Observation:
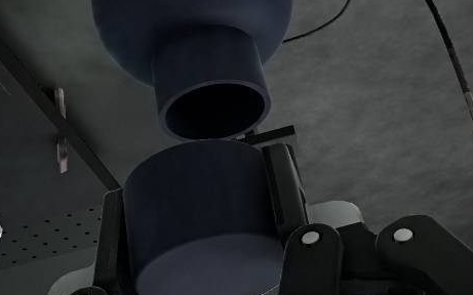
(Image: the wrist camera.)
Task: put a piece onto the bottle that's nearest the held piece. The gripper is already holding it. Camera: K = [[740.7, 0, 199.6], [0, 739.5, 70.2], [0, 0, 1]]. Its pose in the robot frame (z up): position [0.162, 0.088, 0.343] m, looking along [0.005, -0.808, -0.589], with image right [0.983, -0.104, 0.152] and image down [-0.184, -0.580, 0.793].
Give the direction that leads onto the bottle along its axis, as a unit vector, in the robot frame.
[0.00, 0.00, -1.00]
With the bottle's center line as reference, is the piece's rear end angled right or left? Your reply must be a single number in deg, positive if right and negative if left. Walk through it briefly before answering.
Leading end at [198, 182]
20 mm back along its center line: [210, 247]
If it were straight, that would be at [209, 250]
The difference has a component of 1.2 px right
At about 3.83 px/mm, that's 1.2 / 3.83 = 0.3 mm
Its rear end leans asin(0.3 / 20) = 1° that way, so its leading end points left
=> 1
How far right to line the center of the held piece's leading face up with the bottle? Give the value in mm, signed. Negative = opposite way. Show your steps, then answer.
Leading end at [198, 182], bottle at [215, 113]
Gap along the axis ≈ 31.9 mm
Pushed straight on, it lands at [182, 90]
Its miss has a component of 27.8 px left
Scale that way ≈ 3.21 px/mm
Offset = 27.8 / 3.21 = 8.7 mm
=> 8.7
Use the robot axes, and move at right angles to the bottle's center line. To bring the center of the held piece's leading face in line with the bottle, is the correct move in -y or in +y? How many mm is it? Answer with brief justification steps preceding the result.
Move right ≈ 8.7 mm, along [1.00, 0.00, 0.00]
Move away from the camera ≈ 16.1 mm, along [0.00, -1.00, 0.00]
y: 8.7 × 0.0 + 16.1 × -1.0 = -16.1 mm
=> -y, 16.1 mm
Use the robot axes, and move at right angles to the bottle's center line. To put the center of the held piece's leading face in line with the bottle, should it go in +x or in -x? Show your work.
Move right ≈ 8.7 mm, along [1.00, 0.00, 0.00]
Move away from the camera ≈ 16.1 mm, along [0.00, -1.00, 0.00]
x: 8.7 × 1.0 + 16.1 × 0.0 = 8.7 mm
=> +x
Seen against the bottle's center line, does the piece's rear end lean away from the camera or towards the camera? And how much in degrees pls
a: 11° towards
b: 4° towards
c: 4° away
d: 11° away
b
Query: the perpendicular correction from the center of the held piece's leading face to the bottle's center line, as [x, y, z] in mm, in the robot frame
[8.6, -16.2, 0.0]
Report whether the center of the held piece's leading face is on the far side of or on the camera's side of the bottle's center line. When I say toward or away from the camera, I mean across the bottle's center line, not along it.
Camera's side
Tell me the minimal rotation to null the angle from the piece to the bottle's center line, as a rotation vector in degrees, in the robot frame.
[4, -1, 0]
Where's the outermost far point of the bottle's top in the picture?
[219, 142]
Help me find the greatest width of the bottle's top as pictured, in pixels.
113 px
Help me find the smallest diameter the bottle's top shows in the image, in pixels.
61 px
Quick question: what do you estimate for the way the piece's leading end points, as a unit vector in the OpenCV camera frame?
[-0.16, -0.74, 0.65]
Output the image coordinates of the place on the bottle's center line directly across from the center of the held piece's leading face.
[232, 202]
